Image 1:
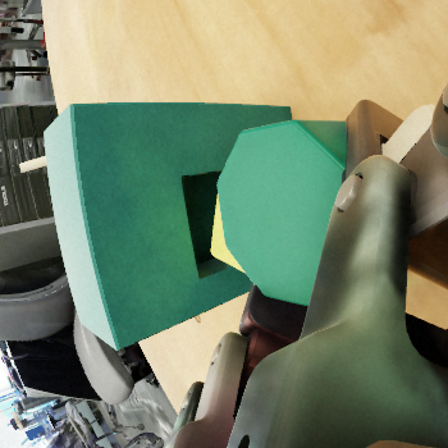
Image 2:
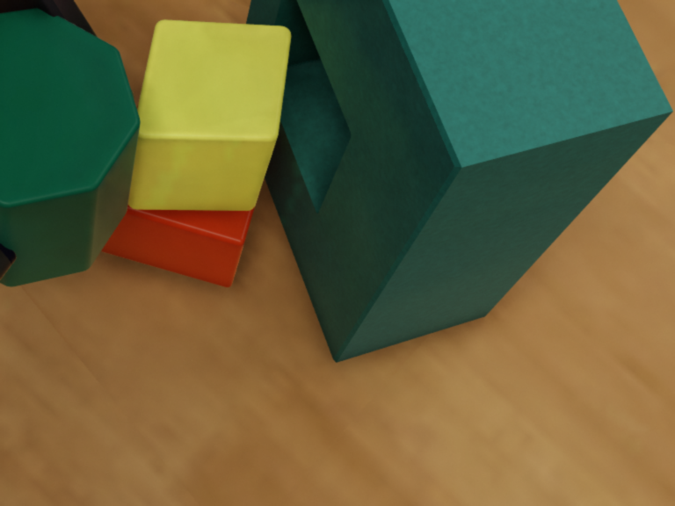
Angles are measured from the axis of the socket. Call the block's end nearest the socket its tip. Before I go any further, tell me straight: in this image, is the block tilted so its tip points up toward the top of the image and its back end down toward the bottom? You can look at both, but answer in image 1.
Yes
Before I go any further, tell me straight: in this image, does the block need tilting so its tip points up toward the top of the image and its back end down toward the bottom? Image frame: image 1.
No
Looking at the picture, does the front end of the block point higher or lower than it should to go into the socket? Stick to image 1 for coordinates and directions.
higher
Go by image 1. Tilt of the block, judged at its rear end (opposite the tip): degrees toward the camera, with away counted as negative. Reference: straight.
2°
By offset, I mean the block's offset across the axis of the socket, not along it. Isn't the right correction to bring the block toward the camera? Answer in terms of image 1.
No
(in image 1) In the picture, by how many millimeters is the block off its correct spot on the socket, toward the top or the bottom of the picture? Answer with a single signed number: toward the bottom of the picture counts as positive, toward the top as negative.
-4.6 mm
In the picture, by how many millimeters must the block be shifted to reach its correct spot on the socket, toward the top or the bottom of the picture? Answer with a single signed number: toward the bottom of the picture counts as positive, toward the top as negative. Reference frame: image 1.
+4.6 mm
